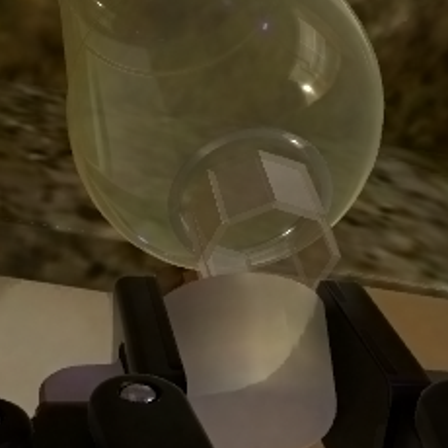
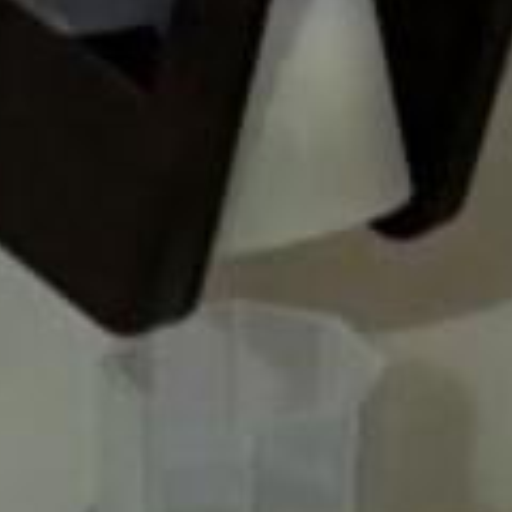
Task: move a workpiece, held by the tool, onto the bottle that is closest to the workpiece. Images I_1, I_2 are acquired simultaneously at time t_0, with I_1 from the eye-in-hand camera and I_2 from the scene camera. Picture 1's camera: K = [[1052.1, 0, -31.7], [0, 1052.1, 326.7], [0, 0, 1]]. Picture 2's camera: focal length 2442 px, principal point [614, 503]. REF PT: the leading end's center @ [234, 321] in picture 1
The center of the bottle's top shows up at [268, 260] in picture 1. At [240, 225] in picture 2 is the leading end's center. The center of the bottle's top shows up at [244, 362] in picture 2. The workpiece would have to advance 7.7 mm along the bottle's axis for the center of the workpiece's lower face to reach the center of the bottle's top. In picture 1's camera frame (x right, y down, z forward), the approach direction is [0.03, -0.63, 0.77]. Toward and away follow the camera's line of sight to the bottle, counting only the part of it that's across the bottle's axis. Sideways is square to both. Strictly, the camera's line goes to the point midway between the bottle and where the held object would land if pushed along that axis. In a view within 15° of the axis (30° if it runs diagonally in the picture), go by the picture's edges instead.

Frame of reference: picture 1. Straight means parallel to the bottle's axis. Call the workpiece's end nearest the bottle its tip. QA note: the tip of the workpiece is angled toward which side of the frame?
Right

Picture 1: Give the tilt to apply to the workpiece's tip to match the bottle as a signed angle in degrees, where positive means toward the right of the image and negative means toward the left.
-9°

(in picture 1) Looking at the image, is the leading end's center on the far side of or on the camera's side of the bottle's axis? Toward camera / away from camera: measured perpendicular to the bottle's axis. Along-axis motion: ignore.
far side

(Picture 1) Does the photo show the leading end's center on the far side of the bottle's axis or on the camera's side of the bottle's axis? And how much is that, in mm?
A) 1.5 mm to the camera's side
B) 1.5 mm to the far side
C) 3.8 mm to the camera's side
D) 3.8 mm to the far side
D

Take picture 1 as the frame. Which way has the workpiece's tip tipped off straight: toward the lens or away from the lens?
Toward the lens, by 17°.

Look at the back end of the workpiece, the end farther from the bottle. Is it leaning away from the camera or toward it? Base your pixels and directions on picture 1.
Away
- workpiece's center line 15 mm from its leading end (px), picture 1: [242, 404]
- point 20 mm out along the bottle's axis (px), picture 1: [295, 339]
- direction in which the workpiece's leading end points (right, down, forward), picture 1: [0.05, -0.85, 0.52]
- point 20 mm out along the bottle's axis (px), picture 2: [247, 123]
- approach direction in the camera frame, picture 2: [-0.09, 0.86, 0.50]
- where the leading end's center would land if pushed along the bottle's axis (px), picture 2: [239, 312]
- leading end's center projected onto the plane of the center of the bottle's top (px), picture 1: [226, 291]
